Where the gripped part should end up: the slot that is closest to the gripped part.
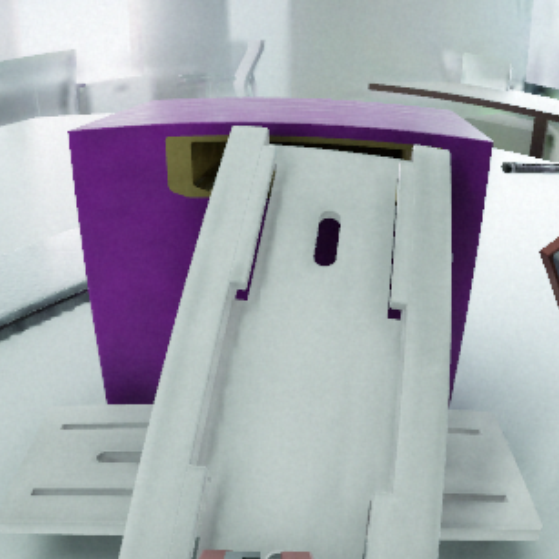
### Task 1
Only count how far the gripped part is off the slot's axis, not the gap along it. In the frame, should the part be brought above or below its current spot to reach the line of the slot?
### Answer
Below
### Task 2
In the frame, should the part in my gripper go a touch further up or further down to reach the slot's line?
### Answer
down
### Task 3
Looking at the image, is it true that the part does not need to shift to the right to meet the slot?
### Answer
Yes
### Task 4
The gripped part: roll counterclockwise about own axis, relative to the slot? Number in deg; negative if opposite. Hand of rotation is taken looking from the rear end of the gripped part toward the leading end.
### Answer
-3
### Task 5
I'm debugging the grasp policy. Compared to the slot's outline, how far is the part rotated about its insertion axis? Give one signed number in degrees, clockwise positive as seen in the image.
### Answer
3°
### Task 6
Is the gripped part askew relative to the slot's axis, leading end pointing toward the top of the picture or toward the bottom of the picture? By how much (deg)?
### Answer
up, 31°
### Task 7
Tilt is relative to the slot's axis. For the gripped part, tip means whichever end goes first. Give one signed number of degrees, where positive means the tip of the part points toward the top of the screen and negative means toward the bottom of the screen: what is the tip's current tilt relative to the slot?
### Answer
31
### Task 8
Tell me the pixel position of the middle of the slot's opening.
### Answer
(302, 168)
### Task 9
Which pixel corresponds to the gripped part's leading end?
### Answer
(340, 146)
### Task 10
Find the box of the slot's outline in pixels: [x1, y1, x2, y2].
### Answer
[191, 141, 417, 199]
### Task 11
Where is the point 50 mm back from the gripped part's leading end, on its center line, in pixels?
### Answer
(308, 366)
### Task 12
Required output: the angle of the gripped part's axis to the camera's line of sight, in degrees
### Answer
40°
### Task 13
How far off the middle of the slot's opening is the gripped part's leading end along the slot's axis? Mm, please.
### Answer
Can't tell exactly from nearly end-on: roughly 0 to 13 mm. A side view would help.
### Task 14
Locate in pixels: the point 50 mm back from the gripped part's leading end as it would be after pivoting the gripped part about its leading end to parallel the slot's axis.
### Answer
(329, 210)
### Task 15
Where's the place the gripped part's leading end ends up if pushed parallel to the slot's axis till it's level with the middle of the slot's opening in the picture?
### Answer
(340, 143)
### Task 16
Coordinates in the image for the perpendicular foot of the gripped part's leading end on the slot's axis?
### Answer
(300, 171)
